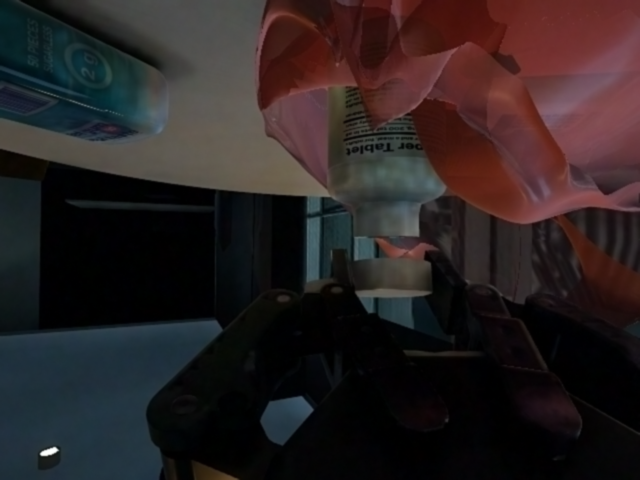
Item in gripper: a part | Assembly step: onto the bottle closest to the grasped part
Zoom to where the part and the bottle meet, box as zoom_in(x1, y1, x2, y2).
zoom_in(320, 180, 470, 330)
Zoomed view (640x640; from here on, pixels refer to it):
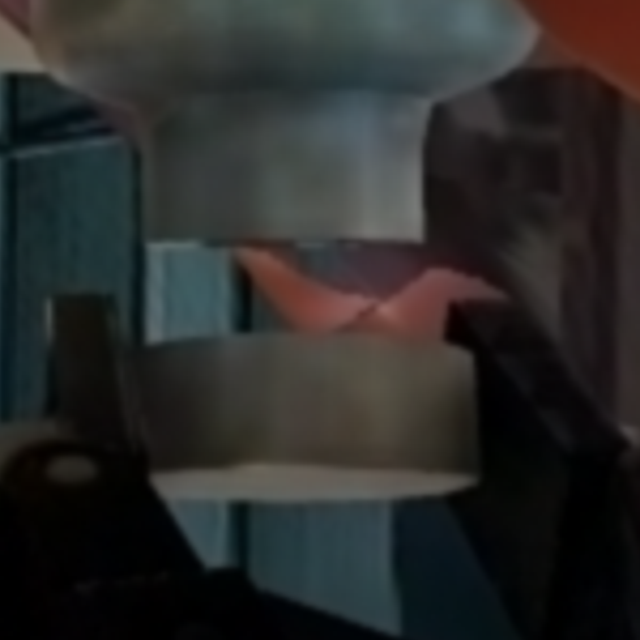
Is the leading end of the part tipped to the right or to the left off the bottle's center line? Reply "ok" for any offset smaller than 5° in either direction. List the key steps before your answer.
Leading end at x=283, y=365
10 mm back along its center line: x=286, y=459
If it were straight, that would be at x=283, y=459
The difference has a component of 2.4 px to the right
At about 9.56 px/mm, that's 2.4 / 9.56 = 0.3 mm
Its tail end leans asin(0.3 / 10) = 2° that way, so its leading end points to the left
=> ok
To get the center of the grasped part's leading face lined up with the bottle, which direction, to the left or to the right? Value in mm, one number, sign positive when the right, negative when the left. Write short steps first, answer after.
Leading end at x=283, y=365, bottle at x=280, y=243
Gap along the axis ≈ 13.3 mm
Pushed straight on, it lands at x=282, y=242
Its miss has a component of 2.0 px to the right
Scale that way ≈ 9.28 px/mm
Offset = 2.0 / 9.28 = 0.2 mm
=> -0.2
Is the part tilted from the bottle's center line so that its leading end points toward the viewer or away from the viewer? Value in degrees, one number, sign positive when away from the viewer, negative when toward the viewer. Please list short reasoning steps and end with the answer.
If it were straight, the part would be seen about 93° from end-on
It's seen about 81° from end-on
Its tail end leans 93 - 81 = 12° toward the viewer, so its leading end points away from the viewer
=> +12
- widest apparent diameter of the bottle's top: 278 px
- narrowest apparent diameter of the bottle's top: 7 px
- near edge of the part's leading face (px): x=281, y=331
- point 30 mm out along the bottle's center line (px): x=282, y=512
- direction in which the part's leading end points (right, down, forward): [0.01, -0.97, 0.23]
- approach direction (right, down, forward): [0.00, -1.00, 0.01]
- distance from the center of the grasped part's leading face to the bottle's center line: 7.1 mm
